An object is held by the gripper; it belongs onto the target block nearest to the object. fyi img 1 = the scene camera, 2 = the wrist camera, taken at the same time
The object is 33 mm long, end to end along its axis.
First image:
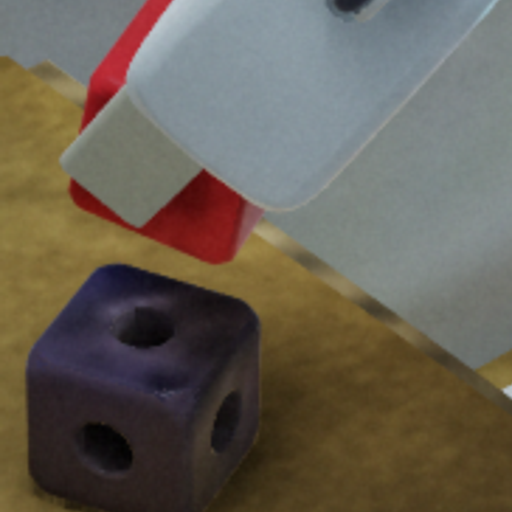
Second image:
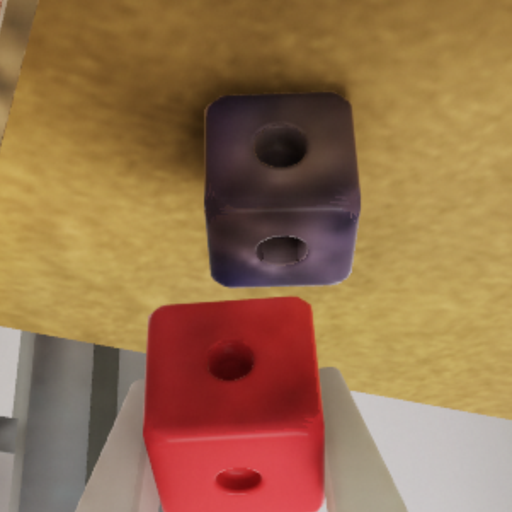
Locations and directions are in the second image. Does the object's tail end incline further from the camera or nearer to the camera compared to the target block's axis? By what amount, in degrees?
Nearer, 10 degrees

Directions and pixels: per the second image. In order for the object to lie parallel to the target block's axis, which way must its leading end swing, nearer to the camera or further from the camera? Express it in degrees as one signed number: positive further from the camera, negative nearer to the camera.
-10

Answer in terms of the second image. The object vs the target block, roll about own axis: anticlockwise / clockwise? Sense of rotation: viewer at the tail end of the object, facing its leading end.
Anticlockwise

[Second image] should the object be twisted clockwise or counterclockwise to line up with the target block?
clockwise

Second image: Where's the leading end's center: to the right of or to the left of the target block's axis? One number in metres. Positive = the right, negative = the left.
-0.0113

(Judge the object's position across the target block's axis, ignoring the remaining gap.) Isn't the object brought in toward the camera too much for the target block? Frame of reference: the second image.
Yes
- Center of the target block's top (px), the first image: (143, 326)
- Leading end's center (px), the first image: (179, 189)
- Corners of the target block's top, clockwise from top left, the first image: (103, 252), (261, 300), (184, 402), (24, 352)
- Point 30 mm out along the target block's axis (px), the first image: (142, 199)
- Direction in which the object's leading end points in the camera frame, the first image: [-0.22, 0.70, 0.68]
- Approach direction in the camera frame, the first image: [-0.06, 0.77, 0.63]
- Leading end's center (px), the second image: (234, 346)
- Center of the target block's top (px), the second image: (282, 252)
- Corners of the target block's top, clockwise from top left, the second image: (206, 211), (360, 206), (349, 288), (214, 292)
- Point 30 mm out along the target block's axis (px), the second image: (288, 369)
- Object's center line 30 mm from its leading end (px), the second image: (238, 467)
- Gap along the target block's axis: 0.0249 m
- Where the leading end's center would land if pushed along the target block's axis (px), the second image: (232, 249)
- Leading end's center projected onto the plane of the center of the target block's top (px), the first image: (179, 294)

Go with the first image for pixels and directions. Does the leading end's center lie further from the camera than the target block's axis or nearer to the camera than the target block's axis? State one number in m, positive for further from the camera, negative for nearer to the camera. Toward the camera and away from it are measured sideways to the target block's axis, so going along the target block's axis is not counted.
+0.0093

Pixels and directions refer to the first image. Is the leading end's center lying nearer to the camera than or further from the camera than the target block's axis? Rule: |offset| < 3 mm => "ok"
Further
